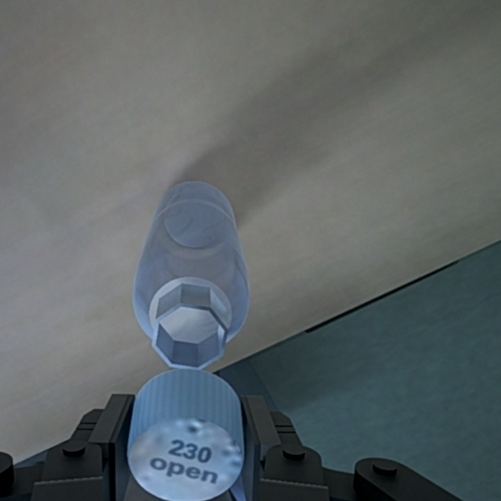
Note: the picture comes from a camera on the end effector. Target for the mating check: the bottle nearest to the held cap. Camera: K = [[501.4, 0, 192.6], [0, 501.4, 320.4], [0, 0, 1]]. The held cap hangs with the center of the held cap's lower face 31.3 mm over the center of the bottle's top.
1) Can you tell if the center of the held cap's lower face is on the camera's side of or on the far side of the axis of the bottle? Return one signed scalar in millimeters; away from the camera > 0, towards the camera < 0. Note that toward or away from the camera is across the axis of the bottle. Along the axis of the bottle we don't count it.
10

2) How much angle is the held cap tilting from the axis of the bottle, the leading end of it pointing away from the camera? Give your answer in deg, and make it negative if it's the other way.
-1

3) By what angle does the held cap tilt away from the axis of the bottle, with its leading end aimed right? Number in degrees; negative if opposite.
0

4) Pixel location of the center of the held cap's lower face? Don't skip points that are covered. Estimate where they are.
[187, 412]

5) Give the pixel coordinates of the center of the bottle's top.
[189, 338]

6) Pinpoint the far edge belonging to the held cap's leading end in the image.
[185, 453]

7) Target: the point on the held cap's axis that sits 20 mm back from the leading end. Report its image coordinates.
[185, 456]

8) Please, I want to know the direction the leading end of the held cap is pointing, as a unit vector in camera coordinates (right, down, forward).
[0.01, -0.46, 0.89]

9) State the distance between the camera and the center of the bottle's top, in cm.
18.2 cm

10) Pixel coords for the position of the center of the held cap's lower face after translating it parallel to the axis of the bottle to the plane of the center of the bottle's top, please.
[189, 360]

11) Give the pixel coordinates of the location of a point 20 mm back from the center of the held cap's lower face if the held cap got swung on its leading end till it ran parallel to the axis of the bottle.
[185, 455]

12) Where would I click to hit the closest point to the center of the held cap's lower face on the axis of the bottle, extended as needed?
[188, 386]

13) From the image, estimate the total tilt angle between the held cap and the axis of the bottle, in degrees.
1°
